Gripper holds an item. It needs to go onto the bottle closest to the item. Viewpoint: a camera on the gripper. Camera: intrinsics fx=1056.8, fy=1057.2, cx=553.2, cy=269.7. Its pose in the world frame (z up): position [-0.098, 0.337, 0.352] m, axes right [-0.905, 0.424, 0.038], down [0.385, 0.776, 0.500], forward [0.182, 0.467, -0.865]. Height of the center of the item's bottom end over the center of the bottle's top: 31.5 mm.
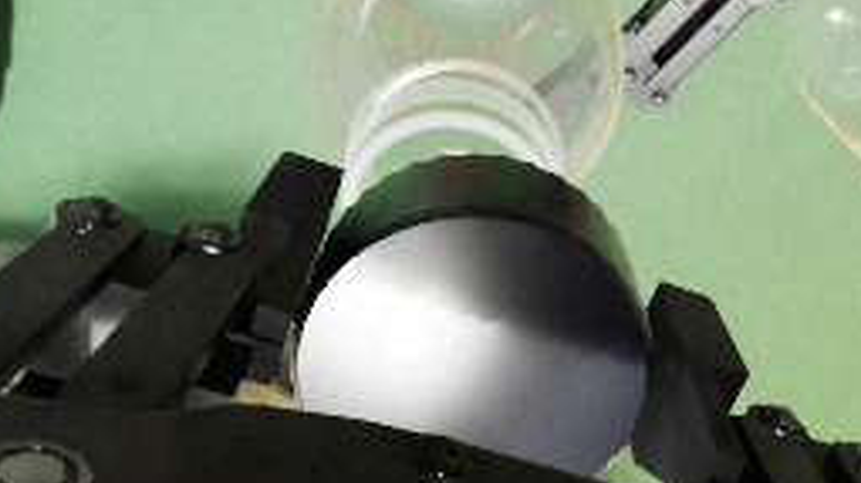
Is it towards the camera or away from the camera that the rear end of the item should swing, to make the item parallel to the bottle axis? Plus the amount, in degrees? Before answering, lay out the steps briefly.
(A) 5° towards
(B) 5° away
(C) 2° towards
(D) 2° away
If it were straight, the item would be seen about 32° from end-on
It's seen about 27° from end-on
Its rear end leans 32 - 27 = 5° towards the camera, so its leading end points away from the camera
Final answer: B

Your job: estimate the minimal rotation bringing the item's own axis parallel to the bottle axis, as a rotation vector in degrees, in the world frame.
[-4, 3, 0]

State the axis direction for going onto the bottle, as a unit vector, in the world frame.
[0.00, 0.00, -1.00]

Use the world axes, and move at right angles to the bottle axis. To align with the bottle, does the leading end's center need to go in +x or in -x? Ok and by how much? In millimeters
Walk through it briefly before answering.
Move right ≈ -4.4 mm, along [-0.85, 0.52, 0.00]
Move away from the camera ≈ 4.1 mm, along [0.52, 0.85, 0.00]
x: -4.4 × -0.85 + 4.1 × 0.52 = 5.9 mm
Final answer: 5.9 mm +x

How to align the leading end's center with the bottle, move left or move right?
left

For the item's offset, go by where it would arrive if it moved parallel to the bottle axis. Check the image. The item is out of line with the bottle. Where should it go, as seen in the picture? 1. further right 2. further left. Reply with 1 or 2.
2

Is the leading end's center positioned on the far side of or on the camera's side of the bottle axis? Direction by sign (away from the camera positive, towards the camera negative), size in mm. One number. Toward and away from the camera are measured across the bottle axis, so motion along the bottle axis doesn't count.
-4.1

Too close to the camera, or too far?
Too close.
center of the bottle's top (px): [449, 217]
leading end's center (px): [475, 306]
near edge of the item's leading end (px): [488, 152]
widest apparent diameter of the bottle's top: 221 px
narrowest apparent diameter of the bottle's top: 193 px
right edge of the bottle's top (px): [559, 226]
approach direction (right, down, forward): [-0.04, -0.50, 0.87]
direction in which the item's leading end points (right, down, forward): [-0.06, -0.42, 0.91]
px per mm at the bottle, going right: 6.6
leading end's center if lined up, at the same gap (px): [438, 331]
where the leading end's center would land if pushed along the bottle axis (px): [480, 195]
